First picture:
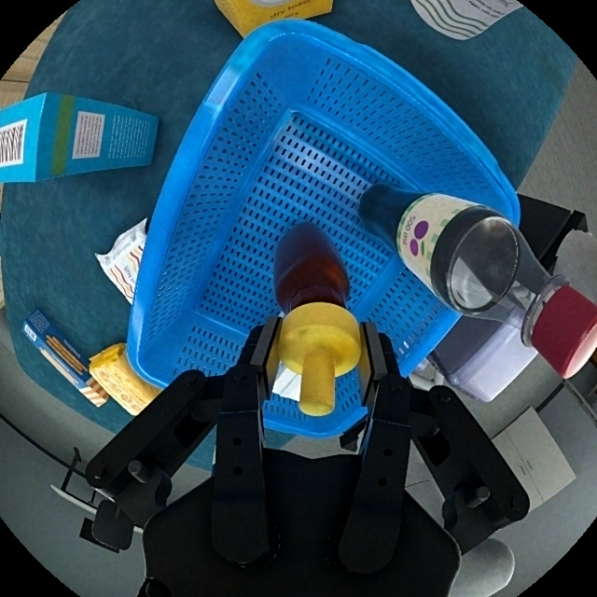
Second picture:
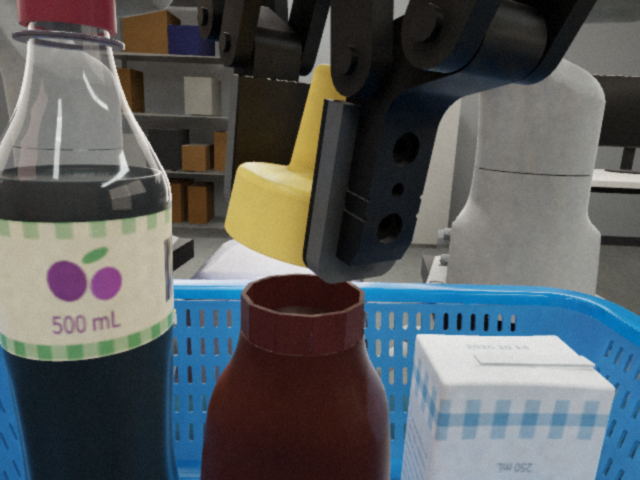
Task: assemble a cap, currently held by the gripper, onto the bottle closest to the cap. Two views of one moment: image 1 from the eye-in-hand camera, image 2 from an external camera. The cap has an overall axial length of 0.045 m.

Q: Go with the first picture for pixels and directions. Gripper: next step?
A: Swing the cap's tail end 10° right and 8° toward the camera, pivoting on its leading end. Shift the cap 2.7 mm away from the camera. Then push it straight on.
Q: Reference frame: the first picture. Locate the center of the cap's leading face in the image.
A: (320, 331)
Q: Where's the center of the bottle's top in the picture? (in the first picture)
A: (319, 320)
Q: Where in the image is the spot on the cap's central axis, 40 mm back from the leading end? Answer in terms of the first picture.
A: (316, 399)
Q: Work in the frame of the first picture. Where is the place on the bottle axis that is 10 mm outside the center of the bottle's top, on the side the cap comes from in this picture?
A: (321, 330)
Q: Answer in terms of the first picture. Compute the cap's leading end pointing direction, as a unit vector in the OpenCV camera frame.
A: [0.09, -0.62, 0.78]
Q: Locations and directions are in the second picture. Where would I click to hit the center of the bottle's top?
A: (303, 292)
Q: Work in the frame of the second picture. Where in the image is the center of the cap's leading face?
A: (299, 242)
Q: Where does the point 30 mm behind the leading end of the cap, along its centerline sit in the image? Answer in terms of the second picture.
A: (329, 130)
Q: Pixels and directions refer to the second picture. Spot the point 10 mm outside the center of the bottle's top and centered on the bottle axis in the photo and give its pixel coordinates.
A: (304, 257)
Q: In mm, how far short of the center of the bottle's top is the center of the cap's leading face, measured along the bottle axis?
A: 14.9 mm
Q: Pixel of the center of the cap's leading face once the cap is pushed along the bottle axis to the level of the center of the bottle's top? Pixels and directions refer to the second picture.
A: (298, 295)
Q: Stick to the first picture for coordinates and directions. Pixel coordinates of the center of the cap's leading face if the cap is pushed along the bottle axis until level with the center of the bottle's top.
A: (317, 316)
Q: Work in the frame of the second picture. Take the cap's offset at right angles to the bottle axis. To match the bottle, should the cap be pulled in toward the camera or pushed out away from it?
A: Pushed out
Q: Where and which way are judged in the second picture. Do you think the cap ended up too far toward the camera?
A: Yes
